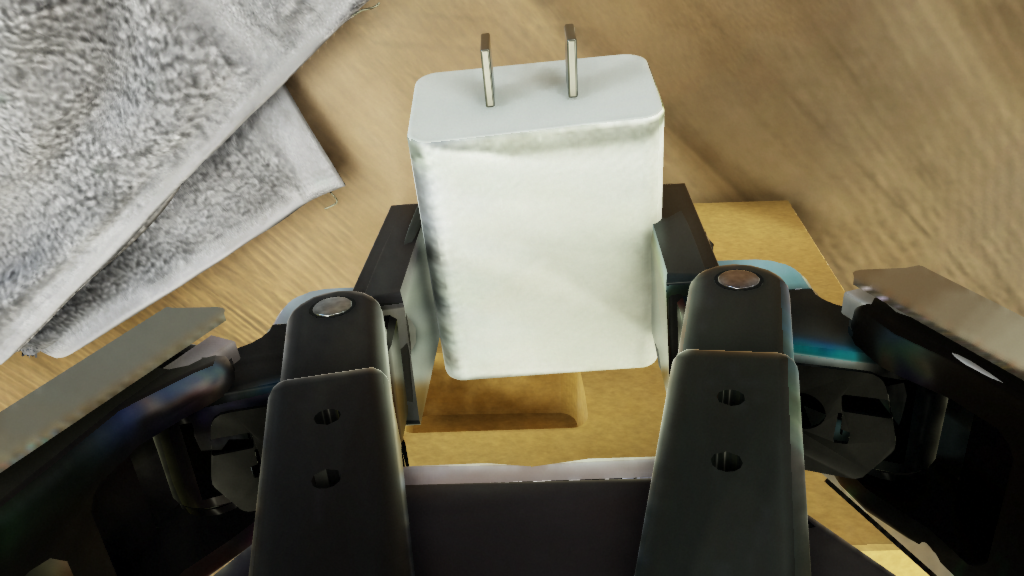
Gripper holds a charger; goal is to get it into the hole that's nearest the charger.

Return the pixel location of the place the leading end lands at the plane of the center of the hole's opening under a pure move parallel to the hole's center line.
x=549, y=430
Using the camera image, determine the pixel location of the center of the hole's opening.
x=492, y=388
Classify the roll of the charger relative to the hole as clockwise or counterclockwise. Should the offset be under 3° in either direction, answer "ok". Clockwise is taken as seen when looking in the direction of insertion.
ok
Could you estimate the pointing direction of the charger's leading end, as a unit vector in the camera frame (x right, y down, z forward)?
[0.09, 0.78, 0.62]
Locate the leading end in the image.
x=548, y=333
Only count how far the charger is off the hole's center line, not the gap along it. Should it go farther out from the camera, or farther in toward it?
Farther out from the camera, 13.4 mm.
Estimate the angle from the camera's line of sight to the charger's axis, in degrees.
48.1
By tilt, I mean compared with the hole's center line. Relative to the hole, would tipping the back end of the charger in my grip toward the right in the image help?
Yes
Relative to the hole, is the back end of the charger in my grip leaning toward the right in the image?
No
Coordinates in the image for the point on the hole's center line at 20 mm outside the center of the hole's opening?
x=488, y=313
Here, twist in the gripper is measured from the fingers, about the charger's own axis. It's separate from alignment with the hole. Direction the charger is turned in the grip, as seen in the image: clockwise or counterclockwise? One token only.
counterclockwise
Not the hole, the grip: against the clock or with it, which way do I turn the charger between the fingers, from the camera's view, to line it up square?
with
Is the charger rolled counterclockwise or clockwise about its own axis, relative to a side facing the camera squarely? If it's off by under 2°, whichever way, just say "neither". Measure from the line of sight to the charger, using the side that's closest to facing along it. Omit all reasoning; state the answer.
neither
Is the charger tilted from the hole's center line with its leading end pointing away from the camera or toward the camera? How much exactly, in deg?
4.7° away
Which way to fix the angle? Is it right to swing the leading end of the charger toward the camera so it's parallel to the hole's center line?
Yes
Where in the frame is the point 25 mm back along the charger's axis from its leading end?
x=539, y=222
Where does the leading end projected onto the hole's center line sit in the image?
x=487, y=294
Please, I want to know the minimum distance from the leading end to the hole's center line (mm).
17.7
